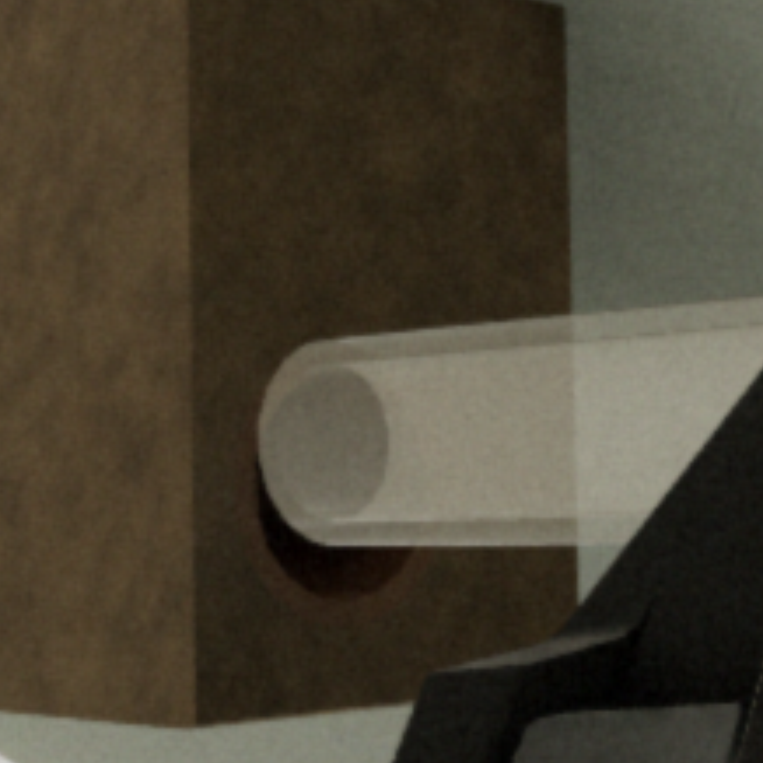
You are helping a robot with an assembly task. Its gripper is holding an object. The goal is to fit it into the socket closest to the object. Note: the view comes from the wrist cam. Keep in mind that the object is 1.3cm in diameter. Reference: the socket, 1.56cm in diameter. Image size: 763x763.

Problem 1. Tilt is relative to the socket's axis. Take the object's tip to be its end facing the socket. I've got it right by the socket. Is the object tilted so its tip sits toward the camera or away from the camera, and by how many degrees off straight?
Tip toward the camera, 3.2°
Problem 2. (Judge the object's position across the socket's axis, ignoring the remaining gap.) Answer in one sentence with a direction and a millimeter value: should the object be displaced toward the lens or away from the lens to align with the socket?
It should be displaced 7.1 mm away from the lens.
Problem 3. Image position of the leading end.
[334, 442]
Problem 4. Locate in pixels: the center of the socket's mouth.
[344, 484]
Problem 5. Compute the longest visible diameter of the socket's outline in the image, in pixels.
232 px
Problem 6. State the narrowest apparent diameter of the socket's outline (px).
171 px
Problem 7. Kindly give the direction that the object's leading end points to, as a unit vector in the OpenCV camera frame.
[-0.75, 0.06, 0.66]
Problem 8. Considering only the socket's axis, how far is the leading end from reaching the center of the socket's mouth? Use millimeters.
7.2 mm
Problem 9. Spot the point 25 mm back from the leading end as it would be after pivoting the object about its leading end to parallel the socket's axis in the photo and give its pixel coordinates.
[639, 424]
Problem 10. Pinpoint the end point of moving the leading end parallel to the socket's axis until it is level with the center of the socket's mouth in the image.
[261, 446]
